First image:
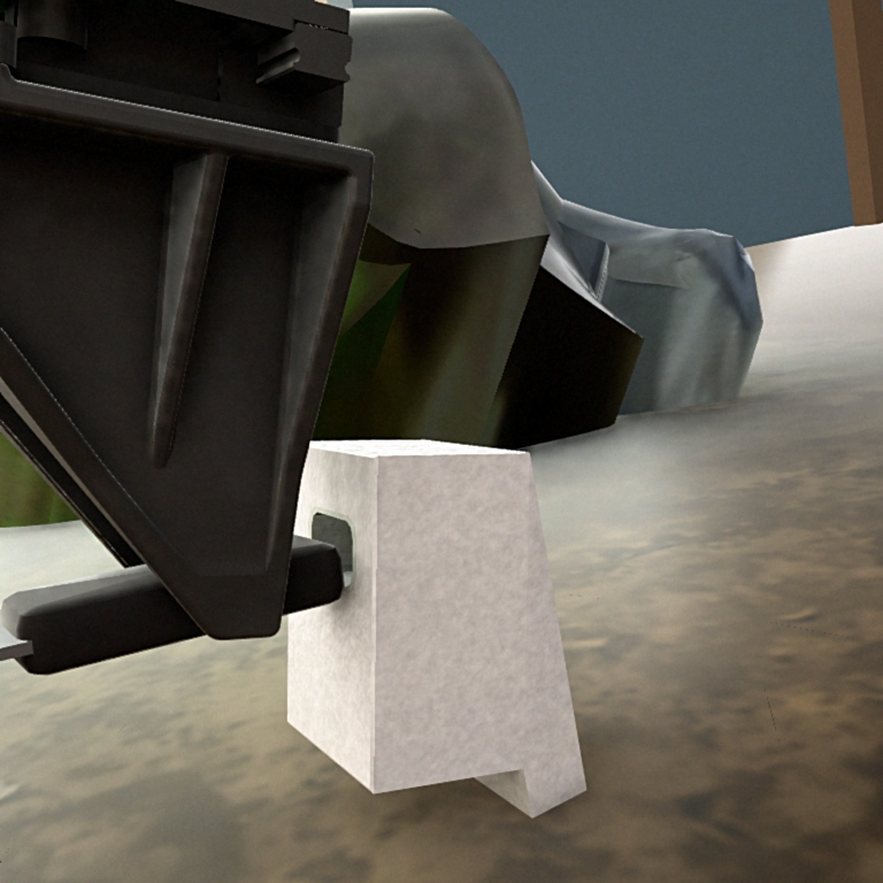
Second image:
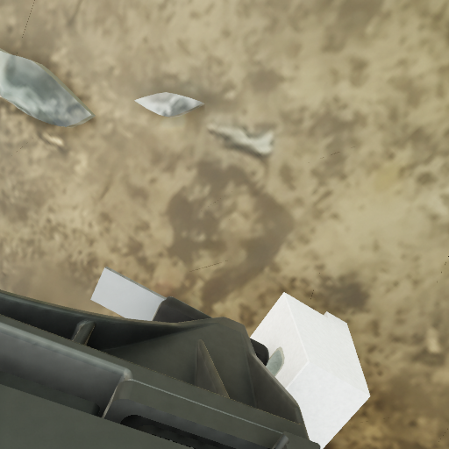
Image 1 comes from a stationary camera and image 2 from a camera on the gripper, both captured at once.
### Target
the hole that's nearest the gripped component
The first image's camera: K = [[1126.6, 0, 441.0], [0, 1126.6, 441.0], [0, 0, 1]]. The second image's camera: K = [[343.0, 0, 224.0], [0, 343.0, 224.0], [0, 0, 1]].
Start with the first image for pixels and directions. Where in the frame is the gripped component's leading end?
(325, 564)
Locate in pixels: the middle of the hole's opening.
(330, 548)
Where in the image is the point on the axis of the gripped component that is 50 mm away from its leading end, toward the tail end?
(48, 628)
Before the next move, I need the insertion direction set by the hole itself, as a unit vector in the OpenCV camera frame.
[0.89, -0.01, 0.45]
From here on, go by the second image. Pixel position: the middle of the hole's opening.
(268, 372)
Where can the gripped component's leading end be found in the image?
(261, 369)
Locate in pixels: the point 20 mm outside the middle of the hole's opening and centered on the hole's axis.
(231, 351)
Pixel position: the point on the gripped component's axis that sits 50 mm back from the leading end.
(166, 319)
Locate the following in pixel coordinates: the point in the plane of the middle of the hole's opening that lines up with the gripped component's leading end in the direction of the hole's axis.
(265, 371)
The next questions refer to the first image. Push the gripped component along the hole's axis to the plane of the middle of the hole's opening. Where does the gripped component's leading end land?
(334, 563)
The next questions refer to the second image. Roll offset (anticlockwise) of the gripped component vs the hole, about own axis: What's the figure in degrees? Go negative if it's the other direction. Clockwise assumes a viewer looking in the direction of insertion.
-1
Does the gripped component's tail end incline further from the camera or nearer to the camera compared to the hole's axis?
further
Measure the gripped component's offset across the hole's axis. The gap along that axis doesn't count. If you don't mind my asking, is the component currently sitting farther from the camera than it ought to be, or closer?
farther
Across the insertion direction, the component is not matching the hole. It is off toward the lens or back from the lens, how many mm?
Back from the lens, 3.2 mm.
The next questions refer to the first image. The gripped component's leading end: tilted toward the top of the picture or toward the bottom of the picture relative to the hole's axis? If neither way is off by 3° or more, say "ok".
up
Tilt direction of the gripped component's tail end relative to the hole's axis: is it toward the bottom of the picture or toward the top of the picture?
down
